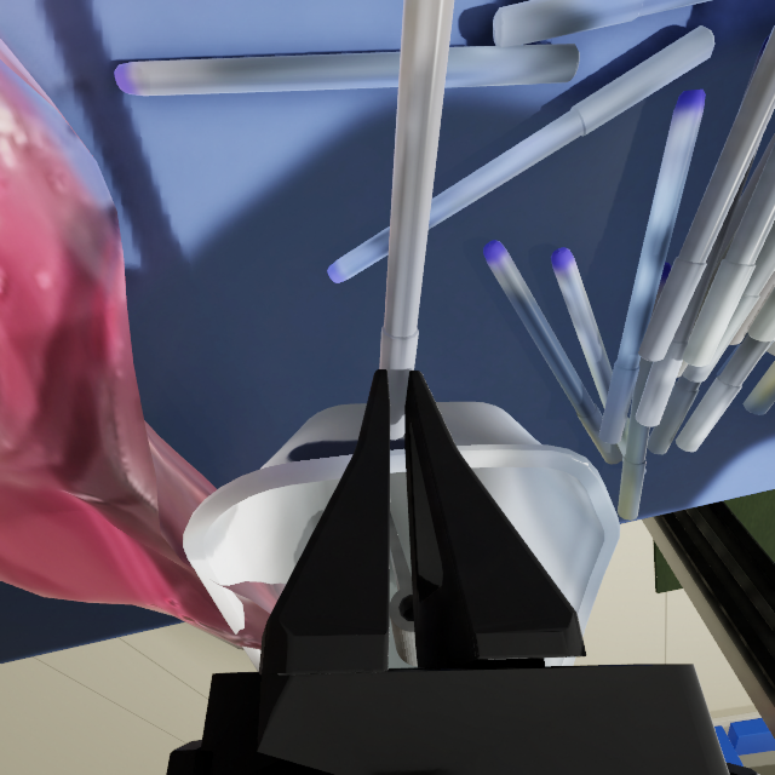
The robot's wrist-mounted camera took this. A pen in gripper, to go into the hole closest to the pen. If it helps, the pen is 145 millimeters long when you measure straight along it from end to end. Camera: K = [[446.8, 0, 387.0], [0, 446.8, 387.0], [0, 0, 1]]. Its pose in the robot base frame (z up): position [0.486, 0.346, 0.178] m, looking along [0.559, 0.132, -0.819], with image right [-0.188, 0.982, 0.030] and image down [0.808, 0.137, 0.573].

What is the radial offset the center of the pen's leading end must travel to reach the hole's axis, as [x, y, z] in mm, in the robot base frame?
[0.1, -0.2, 2.4]

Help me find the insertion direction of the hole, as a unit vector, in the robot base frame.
[0.96, 0.29, 0.00]

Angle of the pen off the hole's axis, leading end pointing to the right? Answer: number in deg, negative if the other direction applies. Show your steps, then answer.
Leading end at (391, 432)
50 mm back along its center line: (402, 304)
If it were straight, that would be at (373, 297)
The difference has a component of 26.6 px to the right
At about 3.63 px/mm, that's 26.6 / 3.63 = 7.3 mm
Its rear end leans asin(7.3 / 50) = 8° that way, so its leading end points to the left
=> -8

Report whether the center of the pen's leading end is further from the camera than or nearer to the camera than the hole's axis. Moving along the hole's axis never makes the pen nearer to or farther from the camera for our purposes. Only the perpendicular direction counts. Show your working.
Leading end at (391, 432), hole at (412, 607)
Gap along the axis ≈ 109.2 mm
Pushed straight in, it lands at (412, 602)
Its miss has a component of 4.9 px further from the camera
Scale that way ≈ 2.02 px/mm
Offset = 4.9 / 2.02 = 2.4 mm
=> Further

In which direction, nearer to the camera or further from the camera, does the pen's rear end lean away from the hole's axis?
Nearer

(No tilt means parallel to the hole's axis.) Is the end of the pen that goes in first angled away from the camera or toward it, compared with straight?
away

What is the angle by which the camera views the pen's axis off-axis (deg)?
44 degrees

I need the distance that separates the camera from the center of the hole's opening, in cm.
23.9 cm
